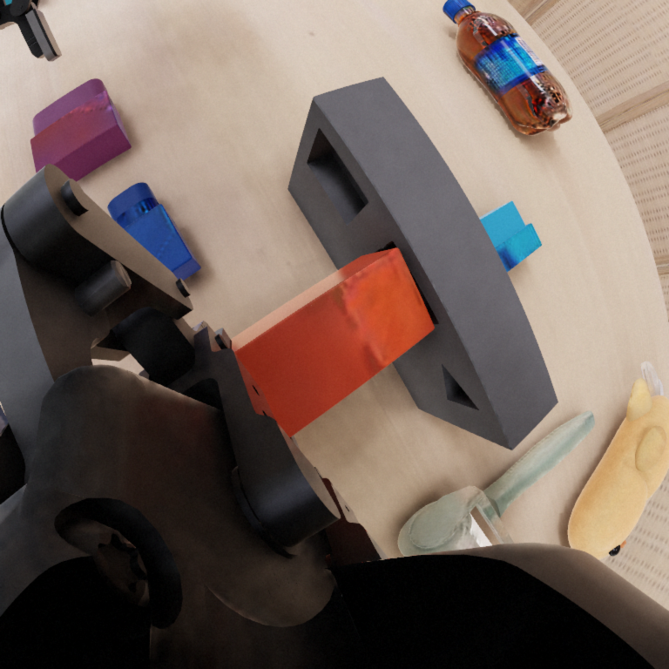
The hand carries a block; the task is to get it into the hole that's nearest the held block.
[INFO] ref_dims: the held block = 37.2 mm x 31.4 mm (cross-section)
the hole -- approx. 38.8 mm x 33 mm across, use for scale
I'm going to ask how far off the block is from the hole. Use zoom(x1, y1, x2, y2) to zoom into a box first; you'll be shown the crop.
zoom(220, 150, 480, 410)
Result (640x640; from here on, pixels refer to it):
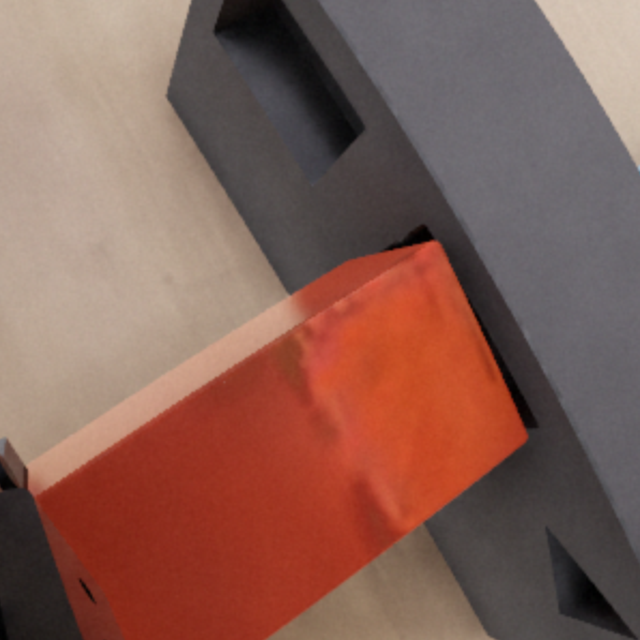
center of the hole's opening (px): (443, 338)
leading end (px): (438, 341)
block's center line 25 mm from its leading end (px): (327, 417)
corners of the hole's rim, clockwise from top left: (359, 264), (424, 222), (540, 428), (456, 431)
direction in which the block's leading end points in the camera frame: [0.80, -0.55, 0.25]
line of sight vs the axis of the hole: 66°
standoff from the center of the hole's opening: 2.3 mm
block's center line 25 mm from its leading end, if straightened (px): (322, 414)
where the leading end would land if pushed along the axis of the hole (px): (448, 335)
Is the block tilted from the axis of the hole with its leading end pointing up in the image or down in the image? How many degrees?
2° up
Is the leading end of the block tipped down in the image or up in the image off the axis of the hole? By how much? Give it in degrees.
2° up
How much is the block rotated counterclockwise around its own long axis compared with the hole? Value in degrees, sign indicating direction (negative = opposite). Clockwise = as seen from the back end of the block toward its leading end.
-9
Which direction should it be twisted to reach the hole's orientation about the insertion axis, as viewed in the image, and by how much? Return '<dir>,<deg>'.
counterclockwise,9
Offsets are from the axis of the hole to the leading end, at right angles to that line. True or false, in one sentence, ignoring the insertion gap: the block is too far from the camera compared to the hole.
False, it is not too far from the camera.
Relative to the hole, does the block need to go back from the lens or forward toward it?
Back from the lens, 2.6 mm.
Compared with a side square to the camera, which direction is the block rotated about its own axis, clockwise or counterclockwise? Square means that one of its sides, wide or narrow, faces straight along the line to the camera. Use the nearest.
clockwise
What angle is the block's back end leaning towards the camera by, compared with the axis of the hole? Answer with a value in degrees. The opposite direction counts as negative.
+4
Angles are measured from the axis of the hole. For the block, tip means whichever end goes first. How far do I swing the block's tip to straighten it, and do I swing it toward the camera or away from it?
4°, toward the camera
